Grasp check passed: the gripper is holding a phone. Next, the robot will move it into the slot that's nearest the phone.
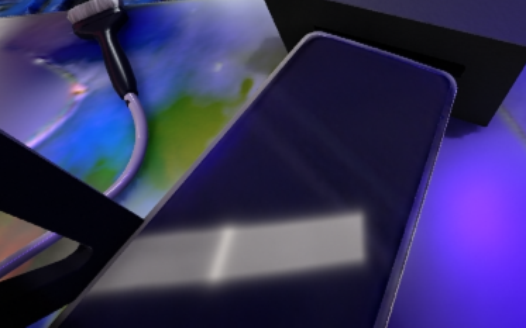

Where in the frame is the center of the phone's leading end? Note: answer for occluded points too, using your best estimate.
x=380, y=54

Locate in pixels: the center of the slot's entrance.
x=384, y=50

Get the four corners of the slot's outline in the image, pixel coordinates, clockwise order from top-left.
x=313, y=25, x=466, y=65, x=461, y=78, x=317, y=38

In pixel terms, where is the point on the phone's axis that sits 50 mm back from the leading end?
x=328, y=143

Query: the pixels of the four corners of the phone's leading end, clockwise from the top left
x=319, y=28, x=452, y=71, x=448, y=83, x=321, y=41

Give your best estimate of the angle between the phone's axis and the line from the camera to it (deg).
53°

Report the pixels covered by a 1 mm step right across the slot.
2.0

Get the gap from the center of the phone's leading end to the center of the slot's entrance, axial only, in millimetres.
4.4 mm

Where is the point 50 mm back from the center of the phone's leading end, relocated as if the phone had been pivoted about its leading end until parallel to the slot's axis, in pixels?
x=335, y=149

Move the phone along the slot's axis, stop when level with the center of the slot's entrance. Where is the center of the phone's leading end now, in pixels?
x=383, y=48

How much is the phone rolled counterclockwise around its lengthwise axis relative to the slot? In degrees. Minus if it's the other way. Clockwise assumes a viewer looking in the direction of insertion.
0

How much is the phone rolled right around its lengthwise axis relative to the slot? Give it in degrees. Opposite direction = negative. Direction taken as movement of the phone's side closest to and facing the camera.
0

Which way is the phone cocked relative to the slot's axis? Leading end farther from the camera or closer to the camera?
Farther
